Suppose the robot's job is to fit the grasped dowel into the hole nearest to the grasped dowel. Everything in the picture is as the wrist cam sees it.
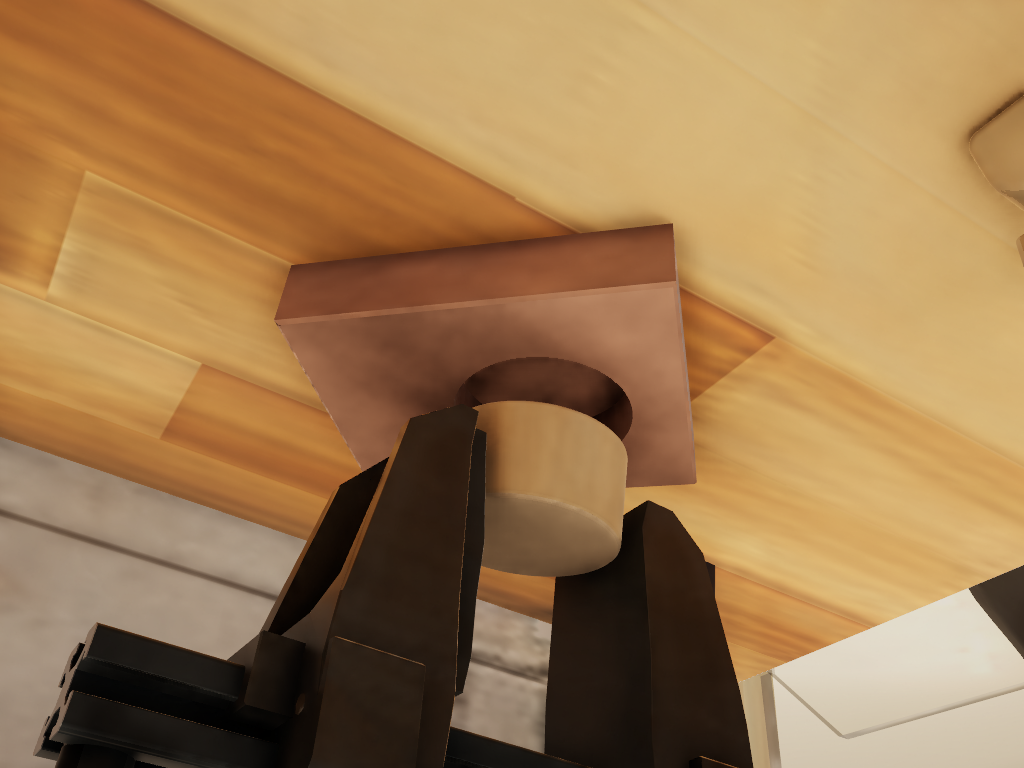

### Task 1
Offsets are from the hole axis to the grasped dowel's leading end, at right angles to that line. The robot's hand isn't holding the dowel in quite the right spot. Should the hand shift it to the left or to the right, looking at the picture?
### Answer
It should shift it to the right.
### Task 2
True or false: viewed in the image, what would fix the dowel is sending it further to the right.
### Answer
True
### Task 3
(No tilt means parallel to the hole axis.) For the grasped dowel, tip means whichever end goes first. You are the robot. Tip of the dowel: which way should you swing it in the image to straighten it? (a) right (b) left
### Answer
b
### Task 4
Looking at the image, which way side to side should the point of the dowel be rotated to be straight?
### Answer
Left
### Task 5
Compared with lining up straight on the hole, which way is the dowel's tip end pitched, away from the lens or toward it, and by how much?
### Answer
Toward the lens, 6°
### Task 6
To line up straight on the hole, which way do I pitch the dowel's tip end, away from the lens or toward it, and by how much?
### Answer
Away from the lens, 6°
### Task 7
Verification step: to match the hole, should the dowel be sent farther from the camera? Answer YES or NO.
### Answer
YES
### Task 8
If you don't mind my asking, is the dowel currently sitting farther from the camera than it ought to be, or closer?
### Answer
closer
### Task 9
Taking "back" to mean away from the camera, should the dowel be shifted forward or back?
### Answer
back
